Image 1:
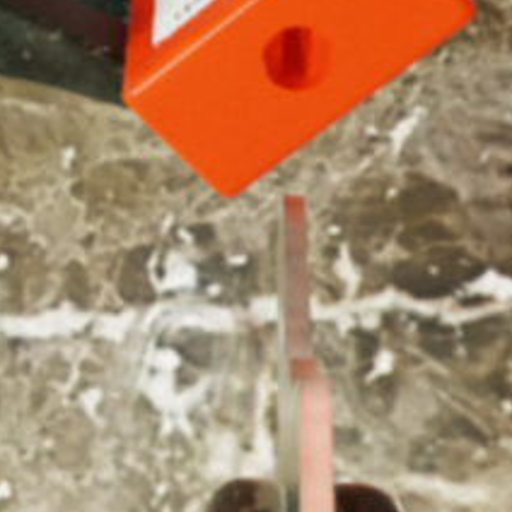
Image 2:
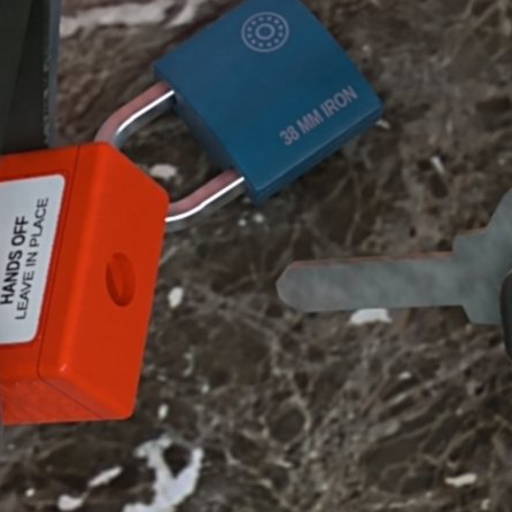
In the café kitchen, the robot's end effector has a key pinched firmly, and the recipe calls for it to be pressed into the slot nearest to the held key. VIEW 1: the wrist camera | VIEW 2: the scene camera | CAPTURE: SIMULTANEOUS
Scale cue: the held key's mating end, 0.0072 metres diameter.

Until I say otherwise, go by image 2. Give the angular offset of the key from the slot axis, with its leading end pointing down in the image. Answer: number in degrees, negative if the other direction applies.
-1.5

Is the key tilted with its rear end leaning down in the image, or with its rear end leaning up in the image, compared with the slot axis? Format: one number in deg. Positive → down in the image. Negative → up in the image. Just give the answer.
1.5

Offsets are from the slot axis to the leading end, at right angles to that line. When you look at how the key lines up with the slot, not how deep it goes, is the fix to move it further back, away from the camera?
Yes

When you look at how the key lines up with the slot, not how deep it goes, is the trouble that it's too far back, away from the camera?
No

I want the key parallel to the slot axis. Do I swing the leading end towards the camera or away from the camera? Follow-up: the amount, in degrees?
2.9 deg towards

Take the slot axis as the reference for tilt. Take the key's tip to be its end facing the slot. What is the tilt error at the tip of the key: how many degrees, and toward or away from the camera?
2.9° away from the camera

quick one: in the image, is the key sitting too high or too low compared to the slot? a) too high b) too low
b

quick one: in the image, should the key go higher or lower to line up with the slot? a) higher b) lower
a
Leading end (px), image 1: (290, 210)
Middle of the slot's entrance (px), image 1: (297, 58)
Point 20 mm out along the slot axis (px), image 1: (312, 144)
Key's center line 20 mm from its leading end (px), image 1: (293, 340)
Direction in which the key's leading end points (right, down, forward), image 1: [0.03, -0.44, 0.90]
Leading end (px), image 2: (280, 287)
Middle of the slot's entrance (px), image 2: (120, 279)
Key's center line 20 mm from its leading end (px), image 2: (402, 280)
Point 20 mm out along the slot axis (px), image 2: (232, 268)
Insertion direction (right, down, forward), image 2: [-0.83, 0.03, 0.56]
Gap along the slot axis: 29 mm
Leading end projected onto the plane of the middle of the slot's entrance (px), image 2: (116, 302)
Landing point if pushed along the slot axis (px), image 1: (272, 78)
